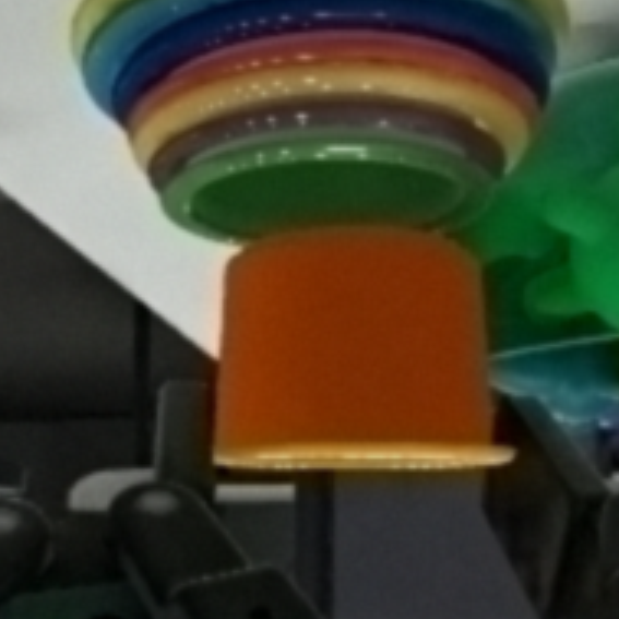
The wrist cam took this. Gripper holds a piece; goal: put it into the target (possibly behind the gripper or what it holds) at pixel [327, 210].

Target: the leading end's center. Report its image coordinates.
(352, 254)
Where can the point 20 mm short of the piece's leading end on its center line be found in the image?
(353, 376)
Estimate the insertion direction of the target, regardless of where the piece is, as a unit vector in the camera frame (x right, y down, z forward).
[0.01, -0.98, 0.21]
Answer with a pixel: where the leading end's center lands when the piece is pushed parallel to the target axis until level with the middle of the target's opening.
(350, 213)
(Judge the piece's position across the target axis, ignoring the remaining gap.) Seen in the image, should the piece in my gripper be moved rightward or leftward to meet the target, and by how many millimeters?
Leftward, 3.7 mm
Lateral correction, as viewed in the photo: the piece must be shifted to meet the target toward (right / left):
Left
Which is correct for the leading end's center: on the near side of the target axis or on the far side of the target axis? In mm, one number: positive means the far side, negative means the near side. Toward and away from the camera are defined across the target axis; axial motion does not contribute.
2.0
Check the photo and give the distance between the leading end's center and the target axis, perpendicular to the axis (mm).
4.2 mm
